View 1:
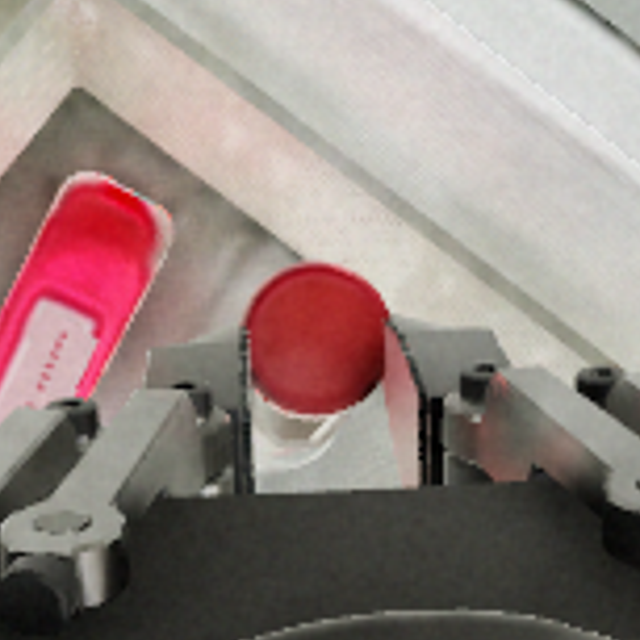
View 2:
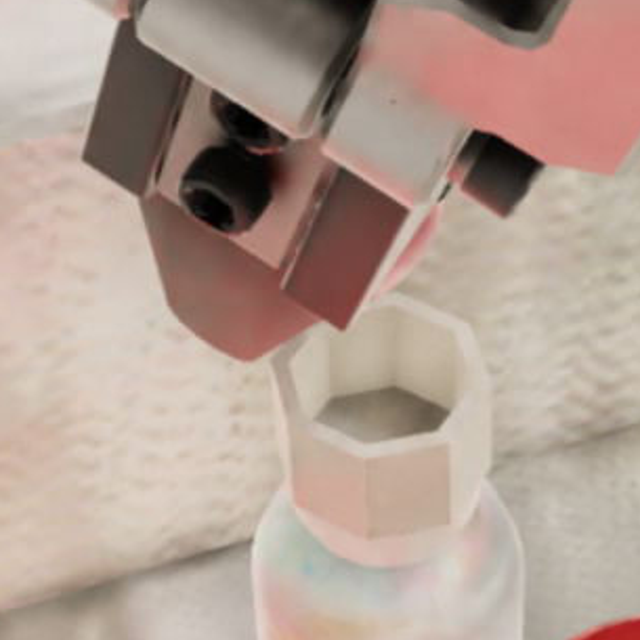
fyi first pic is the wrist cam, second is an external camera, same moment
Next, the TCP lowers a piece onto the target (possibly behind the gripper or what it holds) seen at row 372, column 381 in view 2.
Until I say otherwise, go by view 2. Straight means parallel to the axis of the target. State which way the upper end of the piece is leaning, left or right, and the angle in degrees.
Left, 5 degrees

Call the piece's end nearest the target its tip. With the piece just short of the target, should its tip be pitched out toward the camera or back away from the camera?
Out toward the camera

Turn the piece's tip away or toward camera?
toward

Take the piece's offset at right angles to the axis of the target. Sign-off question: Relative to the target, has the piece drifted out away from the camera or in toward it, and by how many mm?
Out away from the camera, 4.4 mm

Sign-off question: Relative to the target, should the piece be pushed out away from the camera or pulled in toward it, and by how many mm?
In toward the camera, 4.4 mm

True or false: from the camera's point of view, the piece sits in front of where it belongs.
False

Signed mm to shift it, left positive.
-6.0 mm

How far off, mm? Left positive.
6.0 mm

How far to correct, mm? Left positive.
-6.0 mm
